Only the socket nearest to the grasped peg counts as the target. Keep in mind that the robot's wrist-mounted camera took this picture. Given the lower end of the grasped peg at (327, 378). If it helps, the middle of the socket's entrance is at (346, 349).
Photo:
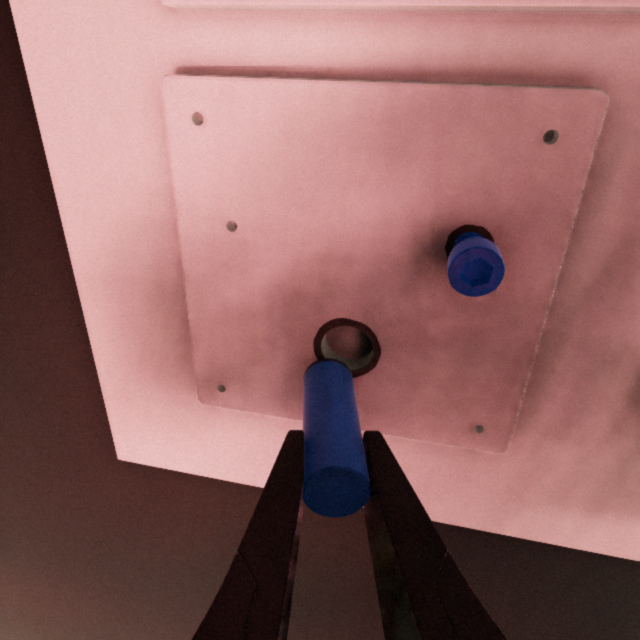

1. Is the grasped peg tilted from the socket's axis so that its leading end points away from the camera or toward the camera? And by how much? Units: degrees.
6° away
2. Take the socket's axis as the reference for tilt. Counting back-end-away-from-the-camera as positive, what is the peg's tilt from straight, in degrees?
-6 degrees
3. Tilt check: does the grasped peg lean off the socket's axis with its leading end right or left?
Left
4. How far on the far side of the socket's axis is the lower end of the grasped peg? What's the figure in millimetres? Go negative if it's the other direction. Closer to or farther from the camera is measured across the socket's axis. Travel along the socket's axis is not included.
11
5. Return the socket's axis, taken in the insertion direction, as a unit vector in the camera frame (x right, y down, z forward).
[0.21, -0.45, 0.87]
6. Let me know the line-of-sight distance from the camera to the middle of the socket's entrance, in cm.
15.0 cm
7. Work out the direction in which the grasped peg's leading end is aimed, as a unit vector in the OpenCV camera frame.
[-0.02, -0.42, 0.91]
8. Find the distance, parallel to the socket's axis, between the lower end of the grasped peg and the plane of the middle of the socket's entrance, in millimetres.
4 mm
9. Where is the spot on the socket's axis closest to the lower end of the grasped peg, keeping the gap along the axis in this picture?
(344, 355)
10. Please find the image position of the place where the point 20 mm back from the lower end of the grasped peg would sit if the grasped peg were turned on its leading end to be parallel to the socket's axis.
(314, 417)
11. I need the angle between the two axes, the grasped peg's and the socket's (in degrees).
14
